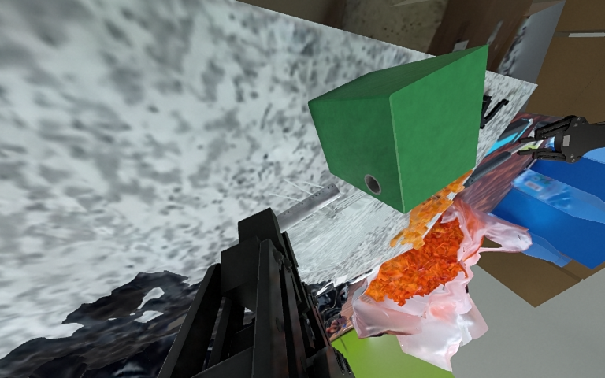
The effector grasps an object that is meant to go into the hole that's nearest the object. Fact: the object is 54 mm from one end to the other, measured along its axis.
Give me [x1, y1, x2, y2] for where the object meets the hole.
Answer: [280, 150, 430, 300]
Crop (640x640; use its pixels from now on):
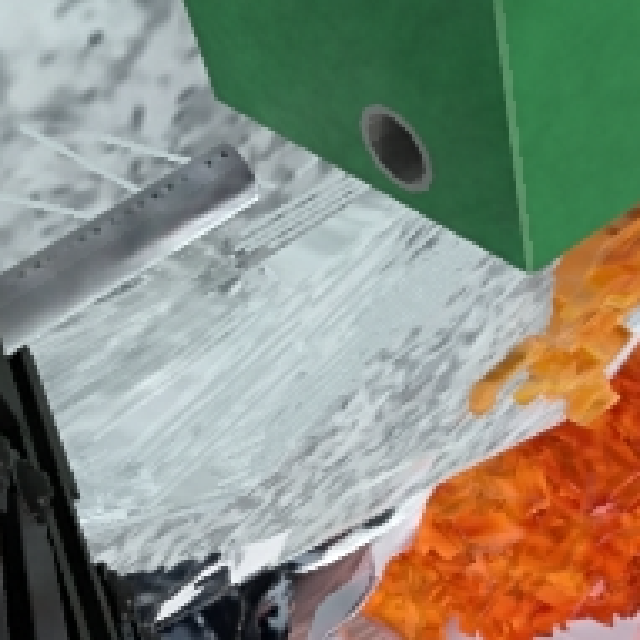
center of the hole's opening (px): (394, 148)
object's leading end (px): (238, 171)
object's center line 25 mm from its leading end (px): (51, 284)
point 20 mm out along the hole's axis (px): (246, 239)
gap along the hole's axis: 15 mm
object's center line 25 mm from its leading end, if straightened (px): (50, 282)
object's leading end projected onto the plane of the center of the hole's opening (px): (340, 110)
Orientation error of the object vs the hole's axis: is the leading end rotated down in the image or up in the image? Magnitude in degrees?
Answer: up, 1°
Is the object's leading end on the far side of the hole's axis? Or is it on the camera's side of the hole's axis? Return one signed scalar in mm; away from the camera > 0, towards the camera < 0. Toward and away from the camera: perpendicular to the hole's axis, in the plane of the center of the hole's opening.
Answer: +6
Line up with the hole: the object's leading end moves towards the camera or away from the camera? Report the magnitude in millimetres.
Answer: towards, 6 mm
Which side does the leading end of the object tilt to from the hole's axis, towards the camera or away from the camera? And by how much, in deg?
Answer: 0°
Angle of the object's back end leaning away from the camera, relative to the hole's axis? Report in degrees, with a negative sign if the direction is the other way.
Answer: 0
